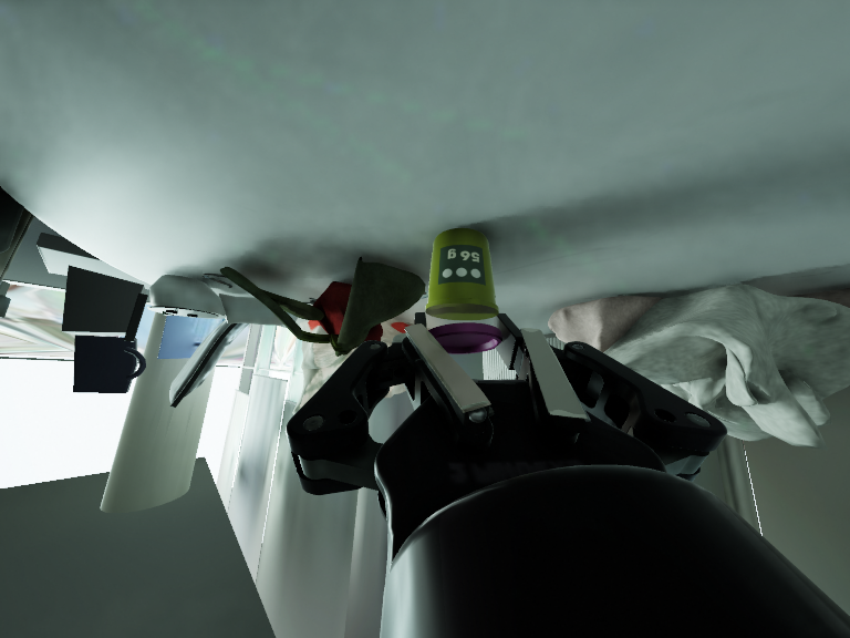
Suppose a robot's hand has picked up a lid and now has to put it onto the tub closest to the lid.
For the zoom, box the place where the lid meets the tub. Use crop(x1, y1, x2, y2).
crop(380, 250, 540, 410)
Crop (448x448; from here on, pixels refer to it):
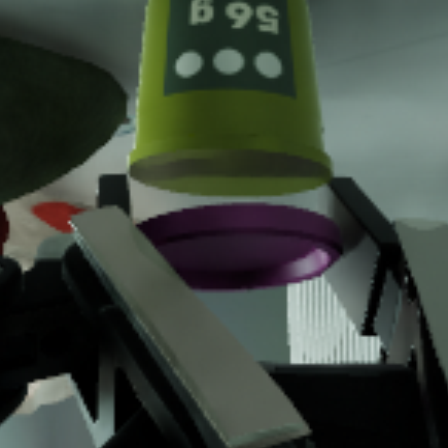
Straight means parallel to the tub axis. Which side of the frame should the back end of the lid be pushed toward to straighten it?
Left
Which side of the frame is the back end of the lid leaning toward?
Right
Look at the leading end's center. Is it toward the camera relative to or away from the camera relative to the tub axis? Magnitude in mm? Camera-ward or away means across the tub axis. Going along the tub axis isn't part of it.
Can't tell exactly from this view: somewhere between 2.0 mm toward and 11.0 mm away. A closer look or another angle would help.
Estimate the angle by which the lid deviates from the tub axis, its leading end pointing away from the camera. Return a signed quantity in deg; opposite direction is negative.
9.0
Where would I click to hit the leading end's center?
x=229, y=240
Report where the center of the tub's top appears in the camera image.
x=227, y=176
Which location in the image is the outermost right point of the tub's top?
x=333, y=179
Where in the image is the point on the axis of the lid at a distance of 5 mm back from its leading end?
x=230, y=261
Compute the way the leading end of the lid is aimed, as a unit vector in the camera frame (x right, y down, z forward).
[0.00, -0.93, 0.37]
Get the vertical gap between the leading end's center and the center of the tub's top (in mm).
13.9
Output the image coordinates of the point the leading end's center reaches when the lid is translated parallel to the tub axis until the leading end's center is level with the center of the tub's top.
x=231, y=182
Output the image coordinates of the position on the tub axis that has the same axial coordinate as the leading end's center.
x=226, y=236
